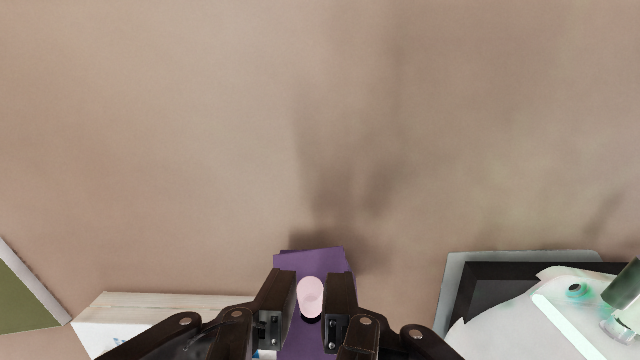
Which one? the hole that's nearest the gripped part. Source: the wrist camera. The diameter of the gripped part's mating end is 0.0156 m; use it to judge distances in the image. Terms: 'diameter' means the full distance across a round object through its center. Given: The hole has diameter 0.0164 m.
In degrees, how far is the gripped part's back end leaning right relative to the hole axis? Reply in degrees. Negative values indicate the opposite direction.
0
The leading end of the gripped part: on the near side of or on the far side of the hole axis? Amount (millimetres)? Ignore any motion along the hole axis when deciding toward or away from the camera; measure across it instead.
2.5 mm to the far side
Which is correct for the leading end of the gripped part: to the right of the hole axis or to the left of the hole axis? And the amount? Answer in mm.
0.0 mm
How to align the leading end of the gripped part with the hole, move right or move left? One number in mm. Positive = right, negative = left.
0.0
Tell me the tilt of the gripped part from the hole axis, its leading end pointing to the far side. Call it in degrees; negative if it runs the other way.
1
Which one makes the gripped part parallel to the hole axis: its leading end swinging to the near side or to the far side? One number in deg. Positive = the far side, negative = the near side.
-1
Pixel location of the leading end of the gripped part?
(311, 305)
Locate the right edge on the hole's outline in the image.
(323, 309)
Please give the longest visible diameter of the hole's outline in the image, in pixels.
27
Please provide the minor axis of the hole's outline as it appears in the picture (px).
25
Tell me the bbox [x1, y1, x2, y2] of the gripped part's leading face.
[299, 293, 322, 317]
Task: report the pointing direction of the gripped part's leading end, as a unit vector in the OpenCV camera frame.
[0.00, 0.65, 0.76]
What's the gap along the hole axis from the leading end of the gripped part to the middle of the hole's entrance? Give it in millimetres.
2.3 mm
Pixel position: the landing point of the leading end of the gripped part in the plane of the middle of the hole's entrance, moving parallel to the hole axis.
(311, 306)
